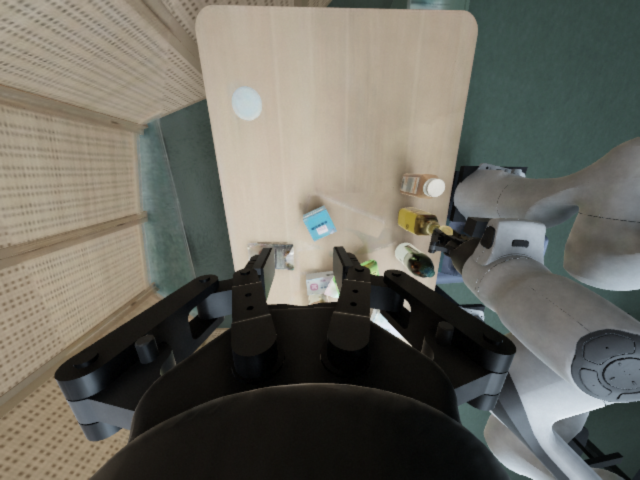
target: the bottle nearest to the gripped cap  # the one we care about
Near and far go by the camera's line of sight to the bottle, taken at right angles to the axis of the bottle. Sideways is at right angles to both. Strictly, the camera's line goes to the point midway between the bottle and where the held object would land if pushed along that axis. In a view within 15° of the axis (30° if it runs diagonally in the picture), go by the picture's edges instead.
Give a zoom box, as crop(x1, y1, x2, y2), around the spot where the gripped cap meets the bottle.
crop(390, 180, 490, 280)
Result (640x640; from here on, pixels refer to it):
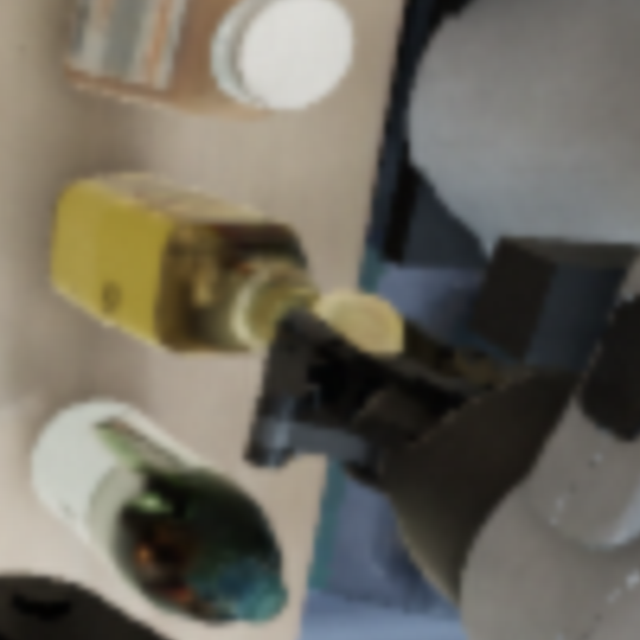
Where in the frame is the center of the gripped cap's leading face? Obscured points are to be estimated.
(343, 331)
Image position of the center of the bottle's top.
(297, 320)
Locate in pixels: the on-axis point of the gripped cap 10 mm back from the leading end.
(357, 332)
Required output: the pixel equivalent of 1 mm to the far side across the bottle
2.3
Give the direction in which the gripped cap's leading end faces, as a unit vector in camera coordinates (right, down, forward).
[0.06, -0.10, 0.99]
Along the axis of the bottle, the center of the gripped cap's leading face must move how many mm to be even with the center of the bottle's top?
Can't tell exactly at this size: roughly 7 to 68 mm. A closer look would help.
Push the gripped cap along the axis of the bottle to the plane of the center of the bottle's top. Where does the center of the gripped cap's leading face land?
(299, 311)
